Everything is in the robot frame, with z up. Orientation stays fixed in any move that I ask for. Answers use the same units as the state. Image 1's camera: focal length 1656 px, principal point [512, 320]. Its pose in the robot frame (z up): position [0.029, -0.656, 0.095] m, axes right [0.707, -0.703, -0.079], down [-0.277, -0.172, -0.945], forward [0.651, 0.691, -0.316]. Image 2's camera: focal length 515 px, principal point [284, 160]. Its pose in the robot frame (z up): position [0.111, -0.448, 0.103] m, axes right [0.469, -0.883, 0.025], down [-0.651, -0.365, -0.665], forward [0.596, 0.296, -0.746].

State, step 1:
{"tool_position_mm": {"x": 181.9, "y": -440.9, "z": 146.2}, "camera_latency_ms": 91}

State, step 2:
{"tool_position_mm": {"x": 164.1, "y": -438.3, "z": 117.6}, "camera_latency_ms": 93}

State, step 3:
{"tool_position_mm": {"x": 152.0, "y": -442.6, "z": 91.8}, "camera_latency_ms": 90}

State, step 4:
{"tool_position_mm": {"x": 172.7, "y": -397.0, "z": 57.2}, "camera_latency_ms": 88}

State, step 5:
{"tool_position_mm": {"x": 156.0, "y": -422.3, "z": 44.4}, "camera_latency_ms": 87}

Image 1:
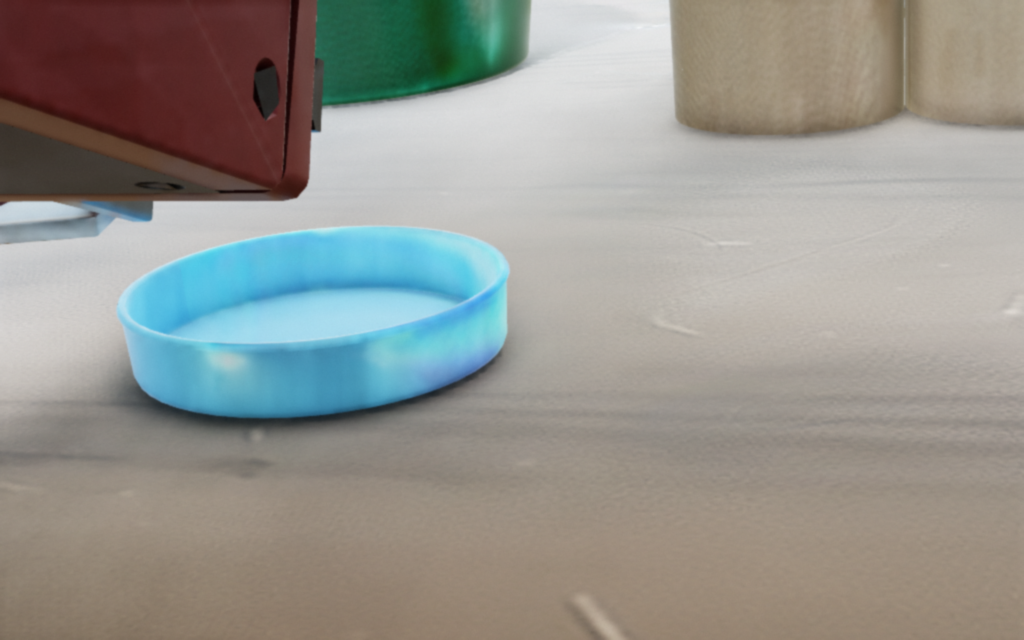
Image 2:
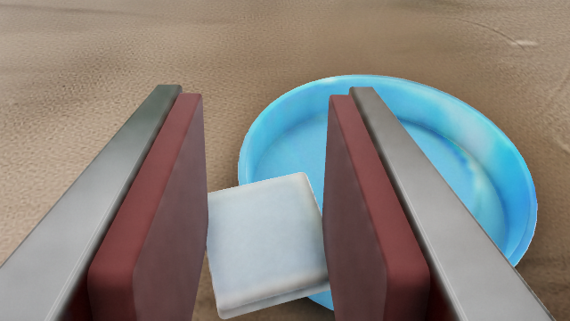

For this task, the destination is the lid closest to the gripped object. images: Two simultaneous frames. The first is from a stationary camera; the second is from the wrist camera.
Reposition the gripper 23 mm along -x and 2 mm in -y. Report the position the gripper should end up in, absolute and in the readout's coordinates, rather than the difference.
{"x": 133.0, "y": -424.3, "z": 44.4}

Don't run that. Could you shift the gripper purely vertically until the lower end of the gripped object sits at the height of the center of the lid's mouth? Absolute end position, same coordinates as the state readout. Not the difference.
{"x": 156.0, "y": -422.3, "z": 25.0}

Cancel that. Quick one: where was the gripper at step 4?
{"x": 172.7, "y": -397.0, "z": 57.2}

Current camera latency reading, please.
87 ms
